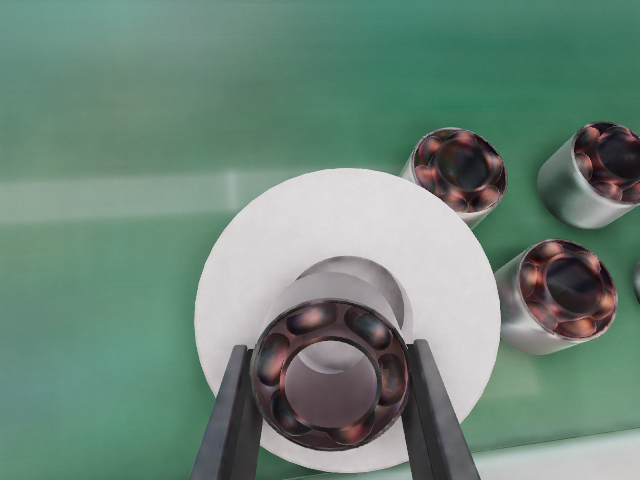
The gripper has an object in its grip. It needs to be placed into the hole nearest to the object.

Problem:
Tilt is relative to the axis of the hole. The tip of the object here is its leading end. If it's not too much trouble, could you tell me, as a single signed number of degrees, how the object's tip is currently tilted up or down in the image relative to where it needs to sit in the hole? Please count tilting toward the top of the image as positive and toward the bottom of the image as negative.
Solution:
+8°
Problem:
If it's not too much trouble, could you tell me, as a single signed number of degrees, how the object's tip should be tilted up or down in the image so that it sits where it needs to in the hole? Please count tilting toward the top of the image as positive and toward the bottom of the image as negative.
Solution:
-8°
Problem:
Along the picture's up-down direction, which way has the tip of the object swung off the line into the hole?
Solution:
Upward
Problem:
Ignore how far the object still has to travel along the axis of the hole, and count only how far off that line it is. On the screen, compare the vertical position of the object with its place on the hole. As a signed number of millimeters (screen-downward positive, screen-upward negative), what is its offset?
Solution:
+4.1 mm
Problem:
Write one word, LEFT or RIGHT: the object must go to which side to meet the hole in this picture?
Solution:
RIGHT
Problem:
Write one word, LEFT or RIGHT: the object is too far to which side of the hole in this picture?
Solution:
LEFT
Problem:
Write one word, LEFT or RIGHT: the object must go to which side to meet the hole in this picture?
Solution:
RIGHT
